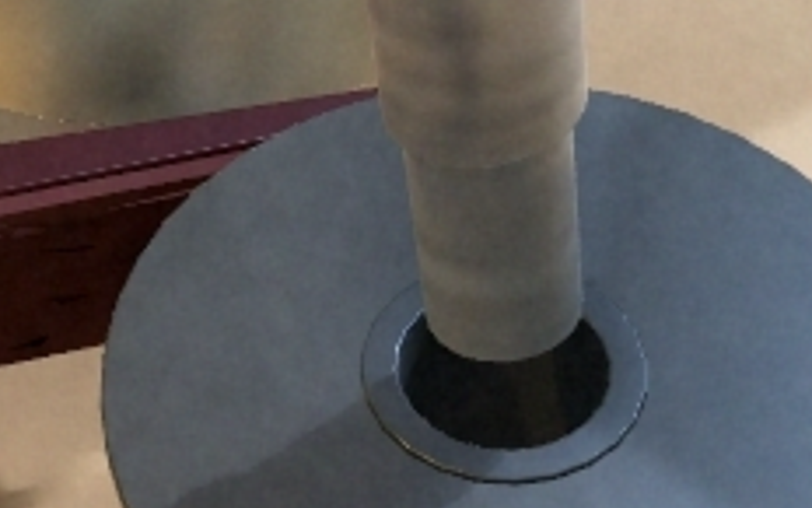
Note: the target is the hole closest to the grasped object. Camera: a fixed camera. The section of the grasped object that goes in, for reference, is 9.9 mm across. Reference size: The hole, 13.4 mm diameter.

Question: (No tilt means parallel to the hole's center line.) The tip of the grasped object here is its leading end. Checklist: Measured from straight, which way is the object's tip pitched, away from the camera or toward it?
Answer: The tip is pitched 6° toward the camera.

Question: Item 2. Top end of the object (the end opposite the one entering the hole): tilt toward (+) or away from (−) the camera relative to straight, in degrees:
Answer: -6°

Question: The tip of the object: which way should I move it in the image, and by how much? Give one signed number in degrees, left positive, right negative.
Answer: 7°

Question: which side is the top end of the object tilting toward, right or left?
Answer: left

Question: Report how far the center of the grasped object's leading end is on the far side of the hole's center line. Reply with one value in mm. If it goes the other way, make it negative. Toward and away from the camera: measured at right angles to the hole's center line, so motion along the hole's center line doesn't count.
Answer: -0.1

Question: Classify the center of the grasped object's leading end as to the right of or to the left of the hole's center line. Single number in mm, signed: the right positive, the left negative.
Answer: -0.1
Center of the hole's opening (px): [501, 365]
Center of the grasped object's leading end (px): [504, 316]
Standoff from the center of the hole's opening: 5.6 mm
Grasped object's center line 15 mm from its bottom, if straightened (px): [516, 166]
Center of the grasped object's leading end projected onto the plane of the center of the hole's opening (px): [500, 366]
